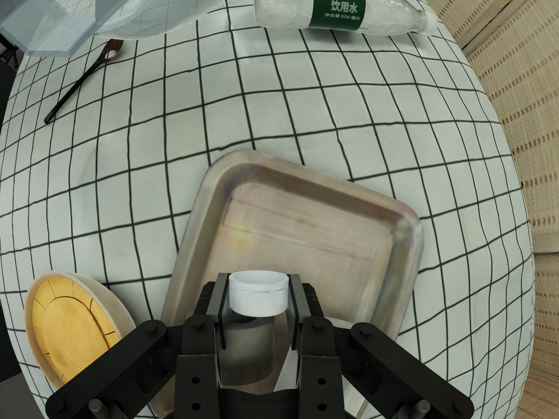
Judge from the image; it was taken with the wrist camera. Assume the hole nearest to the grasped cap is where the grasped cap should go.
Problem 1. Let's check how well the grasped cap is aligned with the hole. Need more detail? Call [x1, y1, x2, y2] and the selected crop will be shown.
[180, 199, 400, 419]
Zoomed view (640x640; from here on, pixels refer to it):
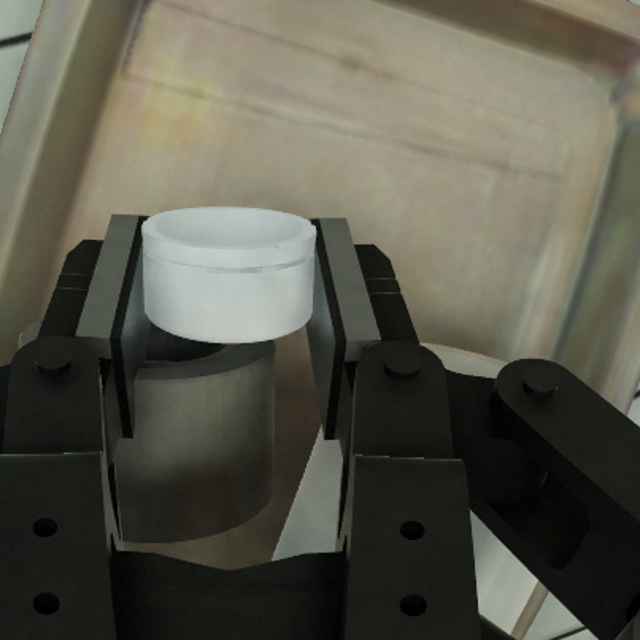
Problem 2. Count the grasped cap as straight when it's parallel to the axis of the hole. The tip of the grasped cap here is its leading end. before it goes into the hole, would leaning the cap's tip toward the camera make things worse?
no
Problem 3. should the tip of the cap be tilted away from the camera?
no
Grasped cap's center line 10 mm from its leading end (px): (228,261)
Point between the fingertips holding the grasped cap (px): (228,277)
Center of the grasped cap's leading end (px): (228,313)
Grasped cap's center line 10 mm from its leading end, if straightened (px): (228,259)
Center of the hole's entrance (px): (146,337)
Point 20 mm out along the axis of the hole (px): (146,237)
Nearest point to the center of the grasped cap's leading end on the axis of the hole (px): (146,301)
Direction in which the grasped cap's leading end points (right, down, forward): [-0.03, 1.00, -0.03]
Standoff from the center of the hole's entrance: 7 mm
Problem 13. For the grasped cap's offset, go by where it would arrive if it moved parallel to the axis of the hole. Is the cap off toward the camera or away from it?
toward
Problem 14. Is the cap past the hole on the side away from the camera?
No
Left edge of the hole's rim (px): (66,333)
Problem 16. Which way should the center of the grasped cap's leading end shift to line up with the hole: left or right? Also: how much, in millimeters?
15 mm left
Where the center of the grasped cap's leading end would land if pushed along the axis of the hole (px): (228,351)
